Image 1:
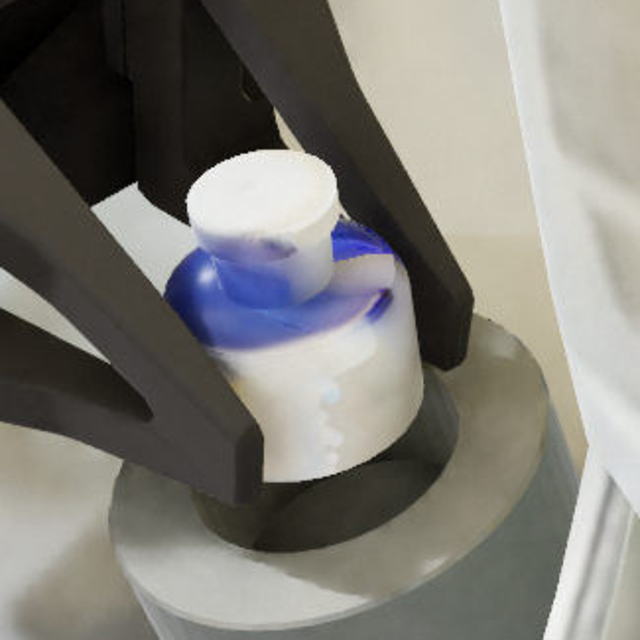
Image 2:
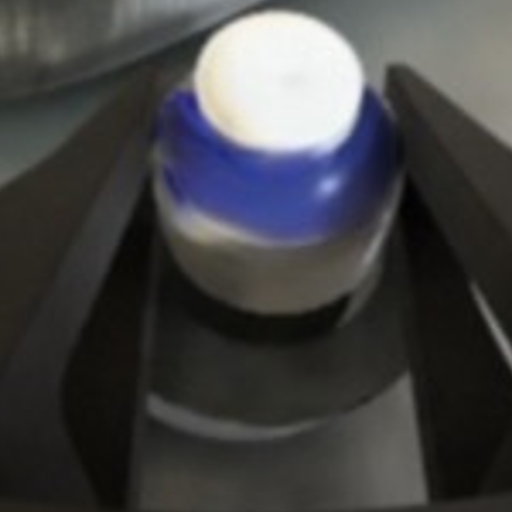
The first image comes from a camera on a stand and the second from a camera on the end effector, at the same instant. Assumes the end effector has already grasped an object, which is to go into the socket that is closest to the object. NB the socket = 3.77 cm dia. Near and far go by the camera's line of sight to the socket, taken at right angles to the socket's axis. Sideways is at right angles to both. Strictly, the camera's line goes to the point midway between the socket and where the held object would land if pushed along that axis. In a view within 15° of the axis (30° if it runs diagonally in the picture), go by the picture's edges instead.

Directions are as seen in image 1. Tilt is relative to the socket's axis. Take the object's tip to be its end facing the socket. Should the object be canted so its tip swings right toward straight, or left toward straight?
Right

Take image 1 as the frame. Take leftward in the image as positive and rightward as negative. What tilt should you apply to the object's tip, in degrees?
-9°
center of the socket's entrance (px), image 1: (323, 450)
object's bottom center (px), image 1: (300, 398)
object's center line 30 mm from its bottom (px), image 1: (261, 213)
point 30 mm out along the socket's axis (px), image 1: (248, 280)
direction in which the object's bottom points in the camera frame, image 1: [0.15, 0.77, 0.61]
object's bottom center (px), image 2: (275, 207)
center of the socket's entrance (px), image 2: (266, 226)
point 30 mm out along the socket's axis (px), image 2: (303, 149)
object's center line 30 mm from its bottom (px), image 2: (282, 92)
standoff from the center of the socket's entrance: 9 mm
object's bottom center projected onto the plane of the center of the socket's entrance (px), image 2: (265, 227)
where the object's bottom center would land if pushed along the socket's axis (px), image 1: (323, 449)
